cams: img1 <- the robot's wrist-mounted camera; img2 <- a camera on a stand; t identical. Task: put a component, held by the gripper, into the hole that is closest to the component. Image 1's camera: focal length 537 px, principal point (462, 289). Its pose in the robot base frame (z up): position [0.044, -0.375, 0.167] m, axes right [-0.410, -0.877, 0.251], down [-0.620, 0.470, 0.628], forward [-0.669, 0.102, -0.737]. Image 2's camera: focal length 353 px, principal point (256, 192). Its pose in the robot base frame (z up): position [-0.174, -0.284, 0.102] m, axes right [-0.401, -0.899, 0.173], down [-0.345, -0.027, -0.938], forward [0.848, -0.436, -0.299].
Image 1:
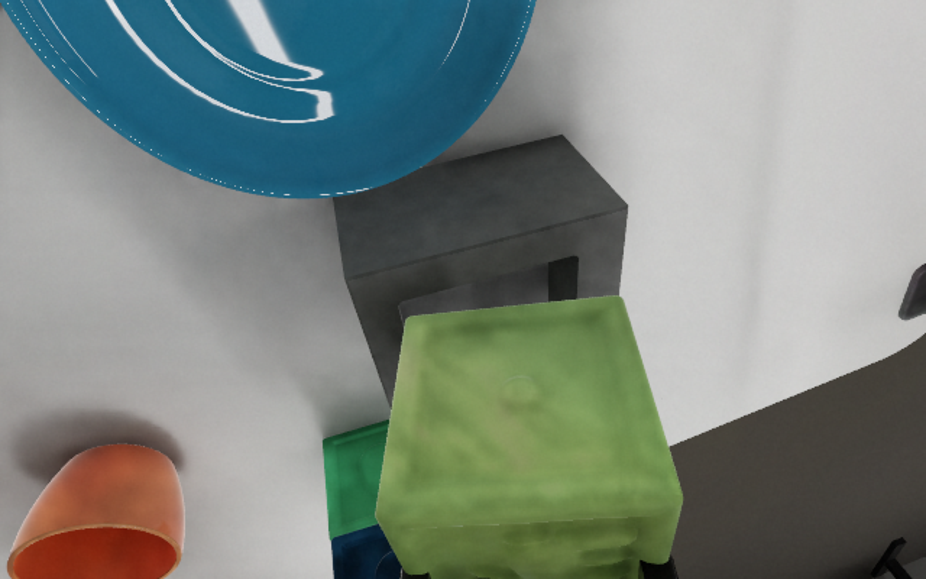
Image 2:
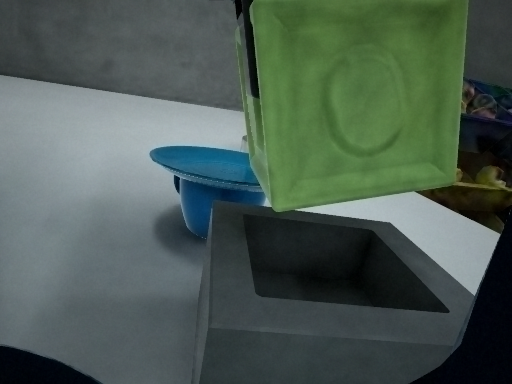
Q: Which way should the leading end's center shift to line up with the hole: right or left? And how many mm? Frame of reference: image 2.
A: 4.5 mm right
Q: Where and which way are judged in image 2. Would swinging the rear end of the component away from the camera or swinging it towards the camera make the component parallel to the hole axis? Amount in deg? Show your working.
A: If it were straight, the component would be seen about 78° from end-on
It's seen about 74° from end-on
Its rear end leans 78 - 74 = 4° towards the camera, so its leading end points away from the camera
=> 4° away
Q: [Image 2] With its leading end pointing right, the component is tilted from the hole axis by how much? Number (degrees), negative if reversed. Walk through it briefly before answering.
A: Leading end at (335, 176)
50 mm back along its center line: (329, 20)
If it were straight, that would be at (374, 22)
The difference has a component of 43.0 px left
At about 3.29 px/mm, that's 43.0 / 3.29 = 13.1 mm
Its rear end leans asin(13.1 / 50) = 15° that way, so its leading end points right
=> 15
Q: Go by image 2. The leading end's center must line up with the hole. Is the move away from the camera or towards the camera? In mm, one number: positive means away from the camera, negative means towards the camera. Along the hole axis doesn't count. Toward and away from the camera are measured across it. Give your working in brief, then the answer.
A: Image 2: leading end at (335, 176), hole at (328, 254)
Image 1: leading end at (519, 372), hole at (496, 341)
Let g be the gap along the axis, d the offset away from image 2's camera, and s the offset to the right in image 2
s ≈ -4.5 mm
In image 2 it looks 26.9 mm out along the axis: 0.91 g + 0.41 d + 0.01 s = 26.9
In image 1 it looks 10.6 mm out along the axis: 0.75 g - 0.55 d + 0.36 s = 10.6
Solving: g = 24.5 mm, d = 11.2 mm
=> -11.2
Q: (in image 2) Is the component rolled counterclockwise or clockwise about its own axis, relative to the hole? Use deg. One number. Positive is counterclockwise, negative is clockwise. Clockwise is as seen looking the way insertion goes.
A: 2
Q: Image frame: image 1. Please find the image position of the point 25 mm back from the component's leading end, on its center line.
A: (525, 451)
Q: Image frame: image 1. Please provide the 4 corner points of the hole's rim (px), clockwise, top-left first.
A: (396, 302), (578, 254), (574, 371), (427, 414)
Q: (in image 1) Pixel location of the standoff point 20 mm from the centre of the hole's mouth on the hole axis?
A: (516, 387)
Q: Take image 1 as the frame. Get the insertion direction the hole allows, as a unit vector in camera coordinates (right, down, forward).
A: [-0.25, -0.63, 0.74]
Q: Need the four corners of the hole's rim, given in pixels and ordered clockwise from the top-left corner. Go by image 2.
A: (241, 213), (371, 229), (454, 314), (255, 296)
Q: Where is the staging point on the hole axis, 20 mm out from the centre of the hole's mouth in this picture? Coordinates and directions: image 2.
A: (343, 199)
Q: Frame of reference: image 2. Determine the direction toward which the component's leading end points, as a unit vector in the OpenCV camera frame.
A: [0.10, 0.95, 0.31]
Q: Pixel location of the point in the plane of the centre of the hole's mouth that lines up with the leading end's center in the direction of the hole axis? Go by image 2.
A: (319, 238)
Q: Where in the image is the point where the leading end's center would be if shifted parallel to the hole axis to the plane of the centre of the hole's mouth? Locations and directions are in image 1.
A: (494, 314)
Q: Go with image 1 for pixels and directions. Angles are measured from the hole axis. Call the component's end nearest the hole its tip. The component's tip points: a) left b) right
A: b
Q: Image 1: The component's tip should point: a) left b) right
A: a
